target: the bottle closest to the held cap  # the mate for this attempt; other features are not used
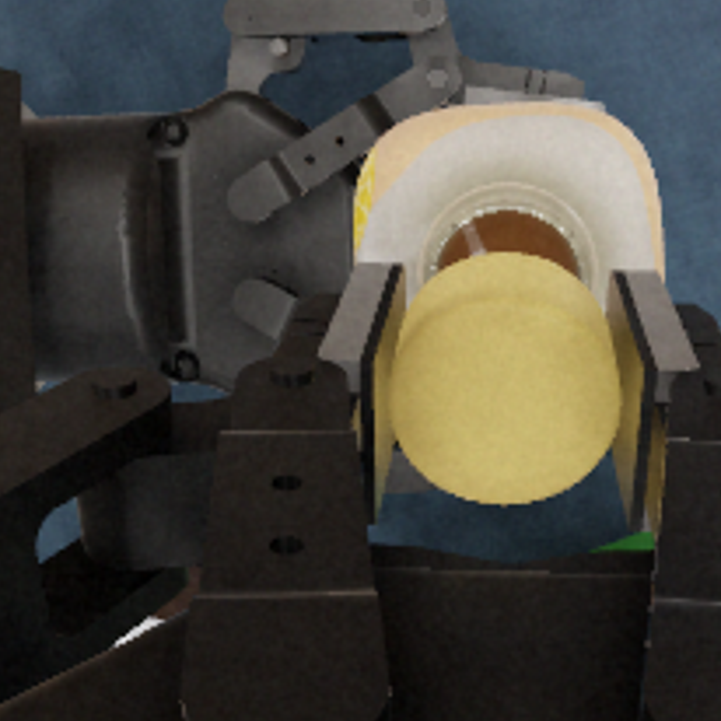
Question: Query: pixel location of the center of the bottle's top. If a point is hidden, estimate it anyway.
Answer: (507, 285)
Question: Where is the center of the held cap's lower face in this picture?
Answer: (504, 352)
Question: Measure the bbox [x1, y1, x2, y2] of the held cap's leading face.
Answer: [398, 251, 611, 445]
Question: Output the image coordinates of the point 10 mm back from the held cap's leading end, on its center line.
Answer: (504, 381)
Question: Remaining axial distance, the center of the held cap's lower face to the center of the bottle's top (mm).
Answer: Can't tell exactly from nearly end-on: about 0 to 12 mm. A look from the side would help.
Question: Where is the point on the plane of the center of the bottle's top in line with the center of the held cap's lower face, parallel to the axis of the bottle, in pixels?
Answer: (505, 343)
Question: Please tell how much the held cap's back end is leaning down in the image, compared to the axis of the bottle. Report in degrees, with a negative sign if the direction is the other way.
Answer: 13.2
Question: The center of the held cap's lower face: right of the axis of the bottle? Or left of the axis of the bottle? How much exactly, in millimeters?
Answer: 0.3 mm left
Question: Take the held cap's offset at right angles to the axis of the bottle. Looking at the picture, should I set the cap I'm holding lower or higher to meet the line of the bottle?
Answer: higher
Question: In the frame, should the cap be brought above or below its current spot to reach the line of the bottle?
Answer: Above
